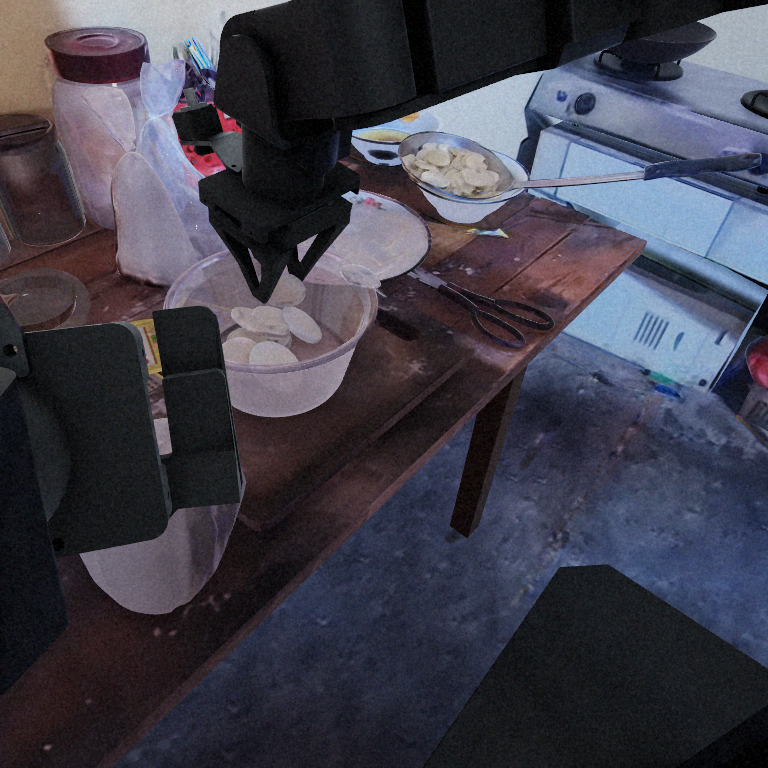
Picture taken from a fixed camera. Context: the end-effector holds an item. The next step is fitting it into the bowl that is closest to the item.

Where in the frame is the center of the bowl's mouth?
[272, 297]

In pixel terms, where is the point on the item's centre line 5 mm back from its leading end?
[280, 286]

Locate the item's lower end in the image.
[280, 291]

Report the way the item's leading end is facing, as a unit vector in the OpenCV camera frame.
[-0.23, 0.62, 0.75]

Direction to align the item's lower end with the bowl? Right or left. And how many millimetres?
7 mm left

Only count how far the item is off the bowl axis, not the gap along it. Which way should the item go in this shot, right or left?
It should go left.

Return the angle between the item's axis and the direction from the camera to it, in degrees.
47

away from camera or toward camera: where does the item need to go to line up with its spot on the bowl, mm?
away from camera, 8 mm

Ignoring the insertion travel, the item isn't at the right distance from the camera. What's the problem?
It's too close to the camera.

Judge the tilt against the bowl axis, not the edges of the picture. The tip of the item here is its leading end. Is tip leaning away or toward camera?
away

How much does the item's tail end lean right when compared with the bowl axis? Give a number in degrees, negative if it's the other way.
8

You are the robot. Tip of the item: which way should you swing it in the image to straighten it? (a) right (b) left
a
